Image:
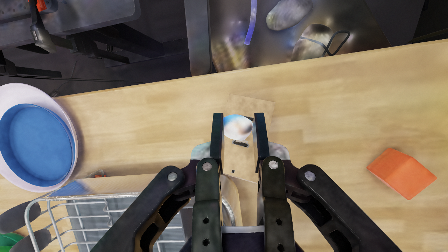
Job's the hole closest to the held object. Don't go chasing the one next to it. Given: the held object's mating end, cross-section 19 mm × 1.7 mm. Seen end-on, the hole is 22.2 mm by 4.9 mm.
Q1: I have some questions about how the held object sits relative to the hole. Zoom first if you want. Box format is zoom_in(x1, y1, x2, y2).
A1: zoom_in(210, 70, 310, 170)
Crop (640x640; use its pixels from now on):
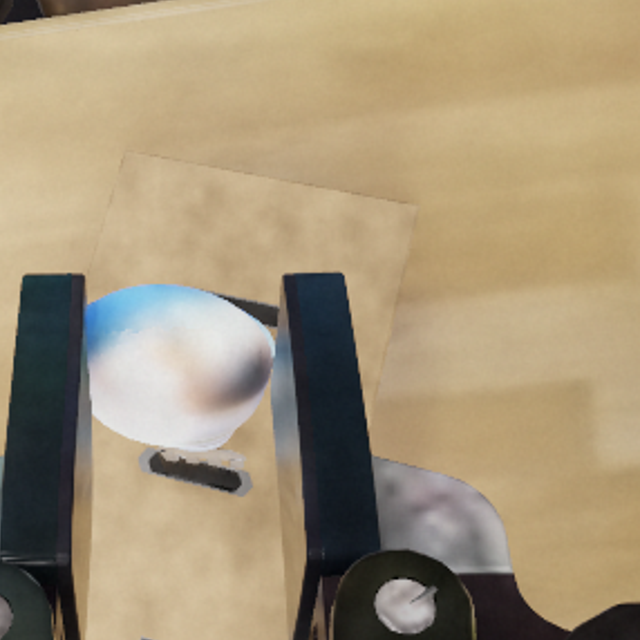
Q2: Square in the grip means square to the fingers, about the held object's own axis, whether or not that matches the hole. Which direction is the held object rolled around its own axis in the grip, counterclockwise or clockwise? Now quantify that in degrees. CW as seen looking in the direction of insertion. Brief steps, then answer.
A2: Across its leading end, its midline runs from [165, 456] to [243, 465]
Square in the fingers, that would run from [164, 462] to [243, 460]
So it's rolled about 8° clockwise
So: clockwise, 8°
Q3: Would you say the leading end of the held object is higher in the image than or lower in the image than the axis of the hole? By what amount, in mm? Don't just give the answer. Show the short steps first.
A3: Leading end at [204, 461], hole at [194, 471]
Gap along the axis ≈ 8.7 mm
Pushed straight in, it lands at [206, 470]
Its miss has a component of 1.0 px toward the top of the picture
Scale that way ≈ 4.27 px/mm
Offset = 1.0 / 4.27 = 0.2 mm
So: higher, 0.2 mm
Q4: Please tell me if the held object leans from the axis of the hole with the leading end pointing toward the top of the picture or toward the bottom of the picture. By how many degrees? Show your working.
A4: Leading end at [204, 461]
50 mm back along its center line: [196, 435]
If it were straight, that would be at [187, 396]
The difference has a component of 38.4 px toward the bottom of the picture
At about 5.27 px/mm, that's 38.4 / 5.27 = 7.3 mm
Its tail end leans asin(7.3 / 50) = 8° that way, so its leading end points toward the top of the picture
So: up, 8°
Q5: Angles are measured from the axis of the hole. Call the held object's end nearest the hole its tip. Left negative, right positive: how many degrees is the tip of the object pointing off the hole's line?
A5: -2°
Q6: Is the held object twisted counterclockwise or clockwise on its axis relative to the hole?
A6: counterclockwise
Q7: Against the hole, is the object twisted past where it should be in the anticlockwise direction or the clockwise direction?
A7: anticlockwise
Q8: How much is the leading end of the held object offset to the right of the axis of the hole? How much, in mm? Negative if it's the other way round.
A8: 2.7
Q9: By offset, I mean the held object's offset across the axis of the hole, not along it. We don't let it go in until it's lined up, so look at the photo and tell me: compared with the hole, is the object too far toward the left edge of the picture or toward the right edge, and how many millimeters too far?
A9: Toward the right edge, 2.7 mm
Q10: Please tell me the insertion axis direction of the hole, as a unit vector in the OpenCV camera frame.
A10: [0.15, 0.32, 0.94]
